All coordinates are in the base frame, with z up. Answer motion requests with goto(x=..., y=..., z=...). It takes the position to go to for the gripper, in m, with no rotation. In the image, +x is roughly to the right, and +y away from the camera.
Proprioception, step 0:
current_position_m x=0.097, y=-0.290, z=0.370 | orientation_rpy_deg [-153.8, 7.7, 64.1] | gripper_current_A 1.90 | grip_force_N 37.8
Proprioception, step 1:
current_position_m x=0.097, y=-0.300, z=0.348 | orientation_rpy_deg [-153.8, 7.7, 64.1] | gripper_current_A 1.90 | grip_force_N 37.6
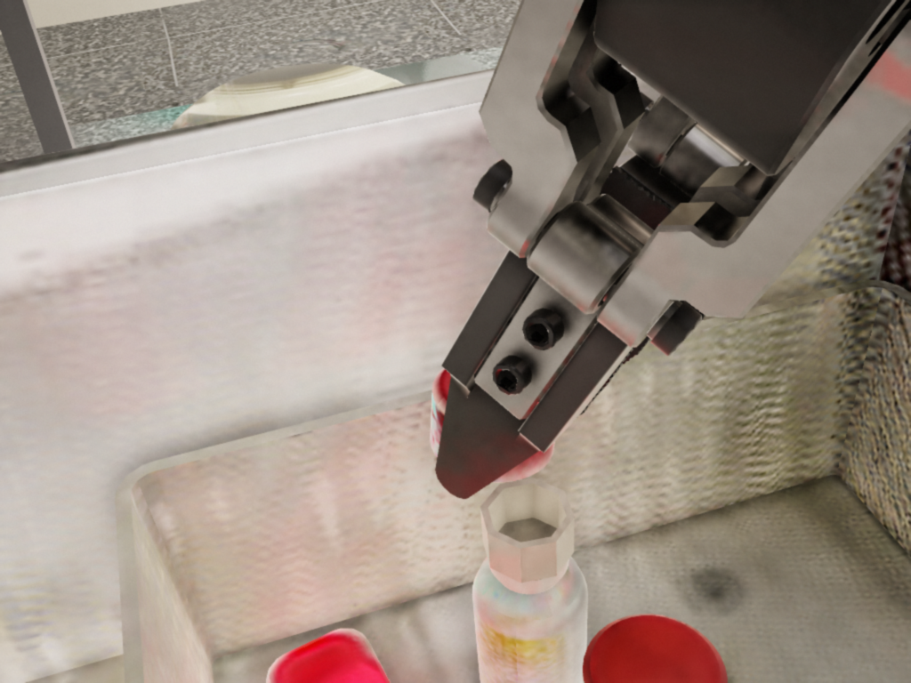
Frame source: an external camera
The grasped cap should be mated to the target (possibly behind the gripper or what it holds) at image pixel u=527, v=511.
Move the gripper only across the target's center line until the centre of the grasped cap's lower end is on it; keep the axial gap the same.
goto(x=0.103, y=-0.304, z=0.348)
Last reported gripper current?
1.90 A
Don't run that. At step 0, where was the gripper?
x=0.097, y=-0.290, z=0.370
